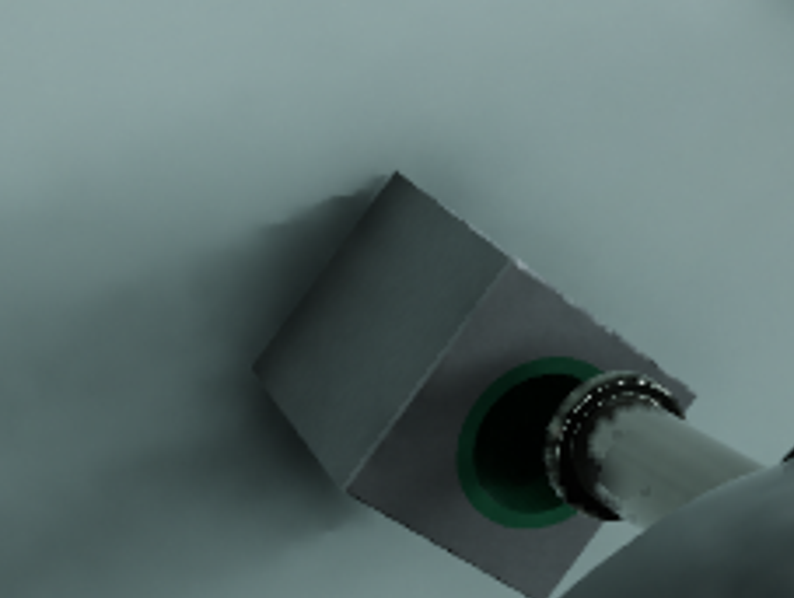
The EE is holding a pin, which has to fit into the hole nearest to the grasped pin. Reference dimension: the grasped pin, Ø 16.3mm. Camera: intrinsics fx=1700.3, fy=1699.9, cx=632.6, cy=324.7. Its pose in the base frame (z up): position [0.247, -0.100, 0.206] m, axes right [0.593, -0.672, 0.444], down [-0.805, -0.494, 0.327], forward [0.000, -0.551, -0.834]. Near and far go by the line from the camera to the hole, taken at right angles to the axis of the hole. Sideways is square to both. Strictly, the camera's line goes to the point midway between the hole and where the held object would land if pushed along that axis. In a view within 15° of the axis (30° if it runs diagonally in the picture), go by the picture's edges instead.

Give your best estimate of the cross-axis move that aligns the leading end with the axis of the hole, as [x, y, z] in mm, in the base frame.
[-5.8, -3.3, 0.0]
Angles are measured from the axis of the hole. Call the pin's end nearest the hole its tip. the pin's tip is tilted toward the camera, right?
no
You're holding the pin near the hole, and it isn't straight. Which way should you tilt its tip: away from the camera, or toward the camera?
toward
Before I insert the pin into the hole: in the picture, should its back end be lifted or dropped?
Dropped
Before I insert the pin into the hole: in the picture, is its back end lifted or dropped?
Lifted
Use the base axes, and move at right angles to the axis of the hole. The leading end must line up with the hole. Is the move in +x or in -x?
-x
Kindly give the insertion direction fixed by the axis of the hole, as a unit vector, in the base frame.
[0.00, 0.00, -1.00]
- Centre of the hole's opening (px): x=543, y=444
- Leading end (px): x=611, y=442
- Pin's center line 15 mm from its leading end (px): x=675, y=482
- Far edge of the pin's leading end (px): x=658, y=486
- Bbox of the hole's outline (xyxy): [473, 373, 611, 513]
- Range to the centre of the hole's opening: 20.0 cm
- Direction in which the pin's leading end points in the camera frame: [-0.44, -0.21, 0.88]
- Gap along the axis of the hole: 16 mm
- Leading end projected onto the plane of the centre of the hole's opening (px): x=553, y=391
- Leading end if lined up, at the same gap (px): x=600, y=499
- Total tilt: 7°
